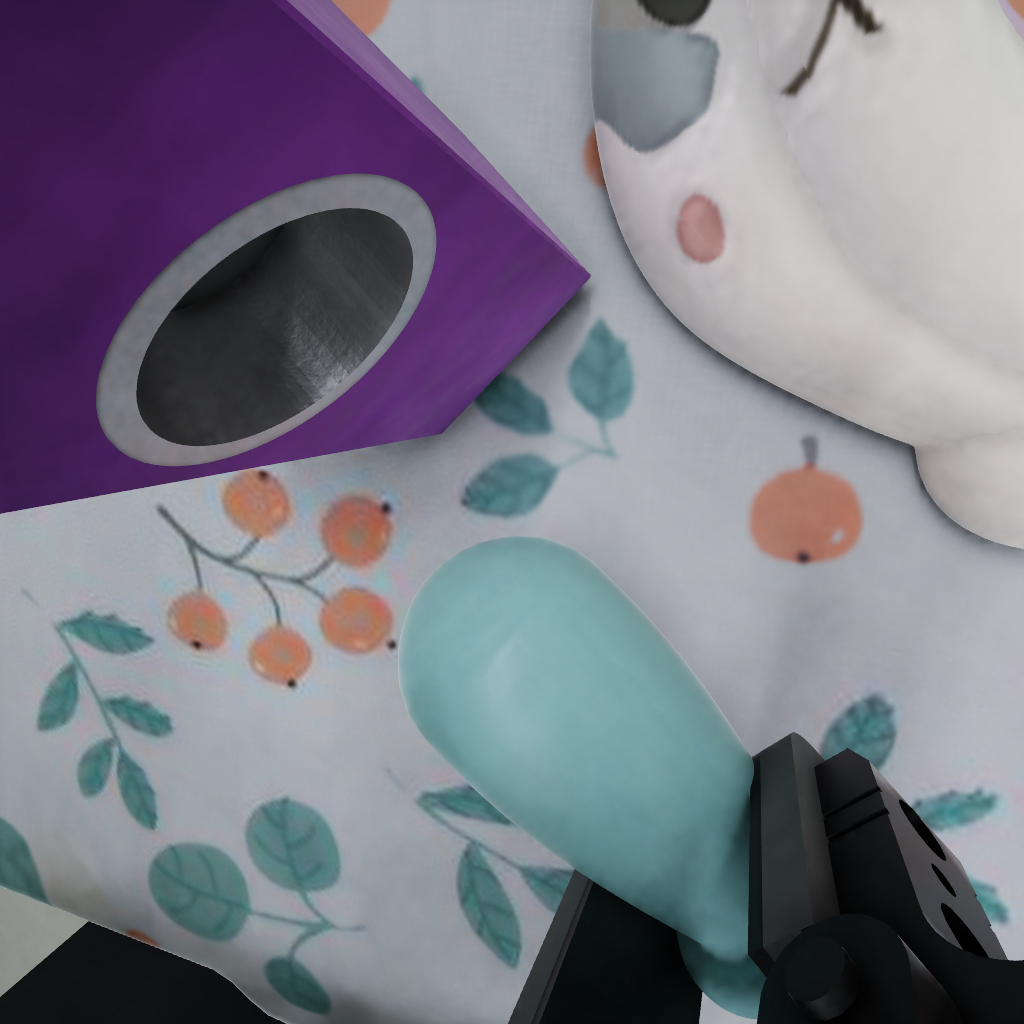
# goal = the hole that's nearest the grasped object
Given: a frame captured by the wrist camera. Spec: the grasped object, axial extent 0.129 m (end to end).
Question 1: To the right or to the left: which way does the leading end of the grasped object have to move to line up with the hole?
right

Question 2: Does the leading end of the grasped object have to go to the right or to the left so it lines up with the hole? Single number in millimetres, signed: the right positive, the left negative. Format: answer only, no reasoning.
+5.1

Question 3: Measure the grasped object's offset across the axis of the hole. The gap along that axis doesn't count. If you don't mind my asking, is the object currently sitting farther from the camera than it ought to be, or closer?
farther

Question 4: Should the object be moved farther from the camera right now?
No

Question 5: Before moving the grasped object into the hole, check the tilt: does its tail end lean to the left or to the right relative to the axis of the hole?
right

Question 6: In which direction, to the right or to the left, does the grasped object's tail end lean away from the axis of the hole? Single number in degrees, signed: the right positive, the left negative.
+5

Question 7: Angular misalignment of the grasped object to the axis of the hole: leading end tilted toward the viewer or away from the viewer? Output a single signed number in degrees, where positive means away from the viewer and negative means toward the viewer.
-6

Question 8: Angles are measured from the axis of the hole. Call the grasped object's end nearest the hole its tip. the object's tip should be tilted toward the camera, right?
no

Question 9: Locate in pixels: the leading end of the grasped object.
[434, 570]

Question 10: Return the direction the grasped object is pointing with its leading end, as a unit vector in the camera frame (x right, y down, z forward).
[-0.70, -0.71, -0.05]

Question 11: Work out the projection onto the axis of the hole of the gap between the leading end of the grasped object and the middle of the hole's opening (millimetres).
33.0 mm

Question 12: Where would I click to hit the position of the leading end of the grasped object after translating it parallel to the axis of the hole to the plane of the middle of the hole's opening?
[284, 393]
